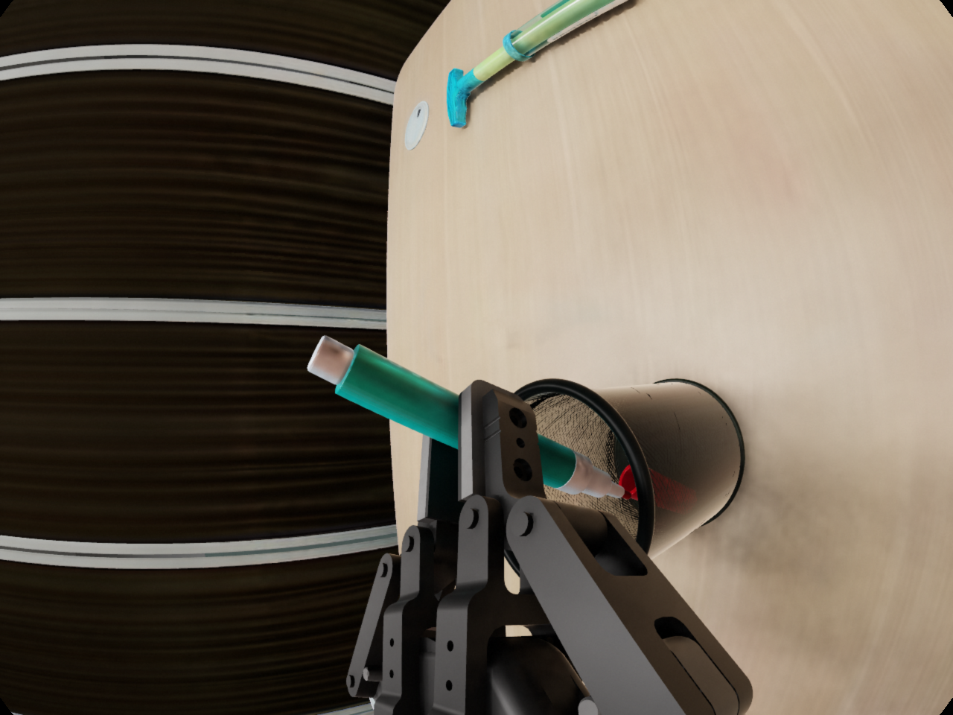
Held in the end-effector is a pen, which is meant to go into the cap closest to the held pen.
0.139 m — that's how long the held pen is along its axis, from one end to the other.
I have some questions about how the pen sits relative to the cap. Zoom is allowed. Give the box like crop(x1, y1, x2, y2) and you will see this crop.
crop(560, 440, 670, 550)
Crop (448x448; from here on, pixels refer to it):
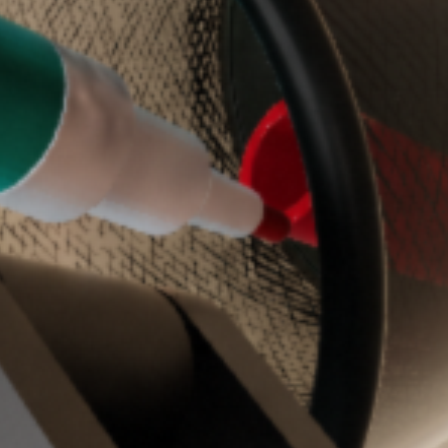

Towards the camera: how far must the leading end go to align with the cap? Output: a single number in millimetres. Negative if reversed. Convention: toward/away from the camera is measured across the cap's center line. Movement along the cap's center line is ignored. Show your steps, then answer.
Leading end at [283, 229], cap at [286, 159]
Gap along the axis ≈ 4.4 mm
Pushed straight in, it lands at [311, 240]
Its miss has a component of 54.8 px closer to the camera
Scale that way ≈ 5.5 px/mm
Offset = 54.8 / 5.5 = 10.0 mm
Answer: -10.0

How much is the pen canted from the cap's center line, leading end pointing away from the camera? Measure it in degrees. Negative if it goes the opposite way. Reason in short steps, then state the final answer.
If it were straight, the pen would be seen about 51° from end-on
It's seen about 40° from end-on
Its tail end leans 51 - 40 = 11° closer to the camera, so its leading end points farther from the camera
Answer: 11
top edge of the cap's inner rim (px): [306, 108]
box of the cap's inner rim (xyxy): [249, 108, 324, 211]
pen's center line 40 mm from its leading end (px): [31, 125]
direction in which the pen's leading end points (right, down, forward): [0.81, 0.45, 0.38]
